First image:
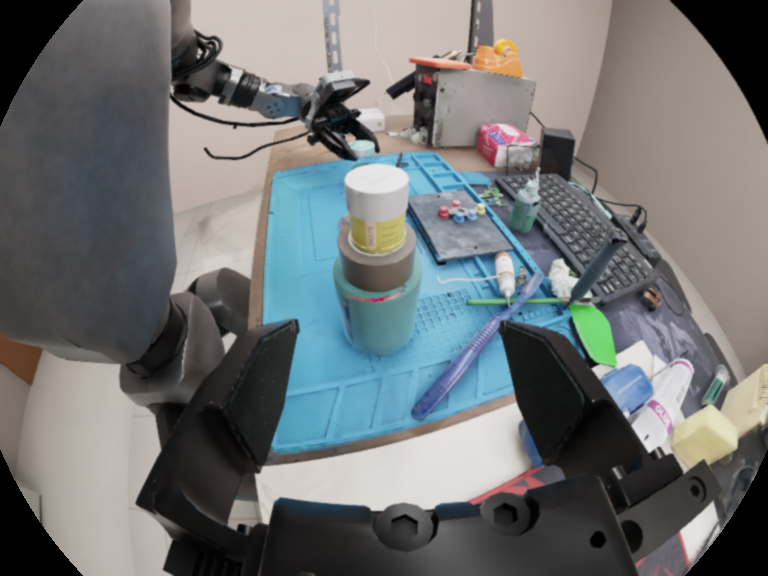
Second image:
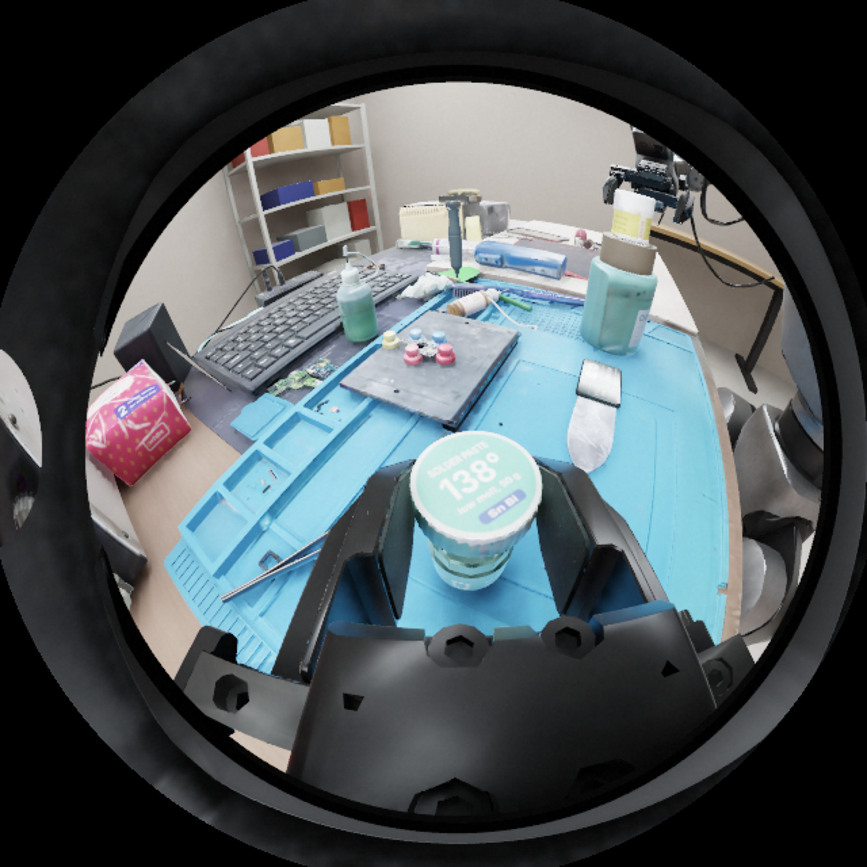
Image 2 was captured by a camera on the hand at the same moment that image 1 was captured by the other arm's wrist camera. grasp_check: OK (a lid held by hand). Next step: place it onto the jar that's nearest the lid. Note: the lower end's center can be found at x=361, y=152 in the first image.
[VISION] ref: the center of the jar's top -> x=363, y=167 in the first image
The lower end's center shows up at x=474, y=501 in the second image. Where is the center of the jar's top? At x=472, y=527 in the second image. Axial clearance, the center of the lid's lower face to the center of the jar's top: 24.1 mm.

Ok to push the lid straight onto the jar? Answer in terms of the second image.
No. Move the lid 3 mm away from the camera. Then guide it straight on.
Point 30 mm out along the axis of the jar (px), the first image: x=362, y=149
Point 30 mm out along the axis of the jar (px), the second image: x=475, y=483
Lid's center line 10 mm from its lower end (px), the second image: x=476, y=482
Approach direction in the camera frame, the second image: [0.07, 0.69, 0.72]
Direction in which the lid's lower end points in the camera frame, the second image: [0.06, 0.70, 0.71]
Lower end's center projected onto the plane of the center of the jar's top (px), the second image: x=472, y=533
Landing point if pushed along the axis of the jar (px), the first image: x=362, y=167
